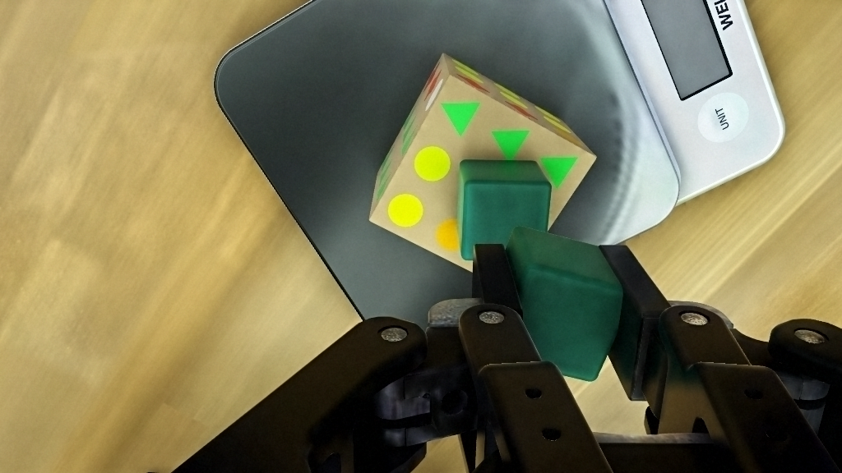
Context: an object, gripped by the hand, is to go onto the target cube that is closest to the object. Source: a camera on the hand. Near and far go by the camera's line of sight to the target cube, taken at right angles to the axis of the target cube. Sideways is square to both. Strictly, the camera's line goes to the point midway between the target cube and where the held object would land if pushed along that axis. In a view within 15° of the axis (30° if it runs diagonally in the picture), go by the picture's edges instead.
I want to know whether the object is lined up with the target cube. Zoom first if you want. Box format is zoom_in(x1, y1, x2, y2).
zoom_in(410, 150, 660, 400)
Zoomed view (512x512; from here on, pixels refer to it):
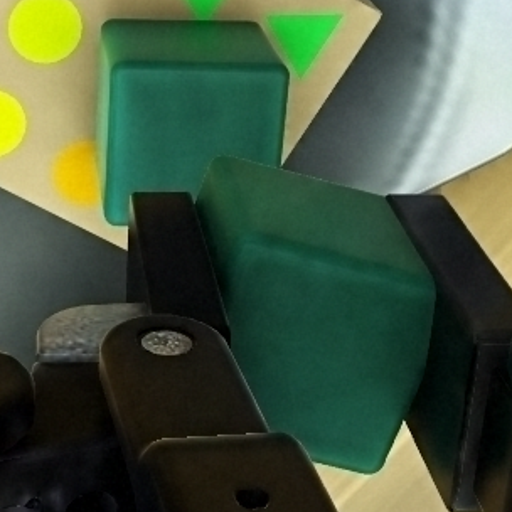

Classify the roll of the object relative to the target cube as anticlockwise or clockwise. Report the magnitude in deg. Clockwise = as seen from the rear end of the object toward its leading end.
14° clockwise

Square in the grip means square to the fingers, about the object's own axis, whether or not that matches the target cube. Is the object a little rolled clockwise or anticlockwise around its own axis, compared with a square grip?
clockwise

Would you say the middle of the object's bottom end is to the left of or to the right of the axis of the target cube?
right

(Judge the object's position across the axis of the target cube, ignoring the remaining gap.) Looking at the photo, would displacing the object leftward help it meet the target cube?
Yes

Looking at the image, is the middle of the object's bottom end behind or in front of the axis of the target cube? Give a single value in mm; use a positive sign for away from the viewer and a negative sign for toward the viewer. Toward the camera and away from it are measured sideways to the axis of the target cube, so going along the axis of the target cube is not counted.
7.0

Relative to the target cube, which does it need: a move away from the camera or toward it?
toward

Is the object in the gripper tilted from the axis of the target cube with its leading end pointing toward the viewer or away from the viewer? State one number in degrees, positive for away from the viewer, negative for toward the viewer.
0

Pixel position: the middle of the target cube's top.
[196, 151]

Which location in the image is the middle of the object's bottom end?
[275, 261]

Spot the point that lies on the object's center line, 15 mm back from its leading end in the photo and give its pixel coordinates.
[296, 318]

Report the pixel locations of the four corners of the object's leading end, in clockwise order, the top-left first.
[211, 146], [406, 197], [334, 368], [149, 322]

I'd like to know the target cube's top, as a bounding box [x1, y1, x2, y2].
[105, 65, 291, 231]

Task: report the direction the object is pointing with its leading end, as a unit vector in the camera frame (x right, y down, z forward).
[0.01, -0.39, 0.92]

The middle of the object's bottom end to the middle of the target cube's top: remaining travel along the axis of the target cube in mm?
26.8 mm

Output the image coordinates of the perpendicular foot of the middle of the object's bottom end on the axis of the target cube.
[223, 228]

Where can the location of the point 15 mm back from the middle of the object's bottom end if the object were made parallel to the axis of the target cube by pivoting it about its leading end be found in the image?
[298, 317]

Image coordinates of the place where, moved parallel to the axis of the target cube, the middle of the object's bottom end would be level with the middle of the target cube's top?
[242, 181]

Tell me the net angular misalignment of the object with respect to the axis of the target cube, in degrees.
1
